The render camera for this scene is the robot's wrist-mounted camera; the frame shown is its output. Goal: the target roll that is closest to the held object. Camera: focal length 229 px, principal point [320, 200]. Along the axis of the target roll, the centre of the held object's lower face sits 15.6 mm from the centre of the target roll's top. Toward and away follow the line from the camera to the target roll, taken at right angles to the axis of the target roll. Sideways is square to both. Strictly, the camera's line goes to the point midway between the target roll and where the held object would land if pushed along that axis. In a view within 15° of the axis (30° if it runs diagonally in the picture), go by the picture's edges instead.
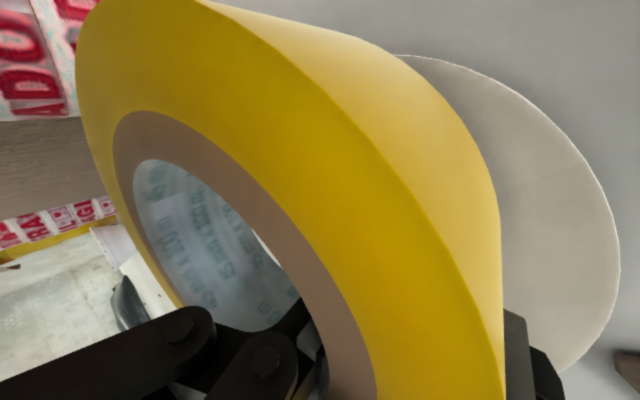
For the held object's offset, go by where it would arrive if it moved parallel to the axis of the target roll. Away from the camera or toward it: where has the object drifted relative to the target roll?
Away from it

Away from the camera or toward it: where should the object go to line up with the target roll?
Toward it

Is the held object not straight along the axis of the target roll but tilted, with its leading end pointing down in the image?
No
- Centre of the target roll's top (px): [360, 244]
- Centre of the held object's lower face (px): [301, 221]
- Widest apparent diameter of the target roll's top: 391 px
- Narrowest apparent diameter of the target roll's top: 302 px
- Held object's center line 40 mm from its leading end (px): [217, 288]
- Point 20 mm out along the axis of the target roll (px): [333, 269]
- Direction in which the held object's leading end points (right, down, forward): [0.55, -0.41, 0.72]
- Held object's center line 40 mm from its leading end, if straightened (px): [208, 276]
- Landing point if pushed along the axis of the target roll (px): [324, 208]
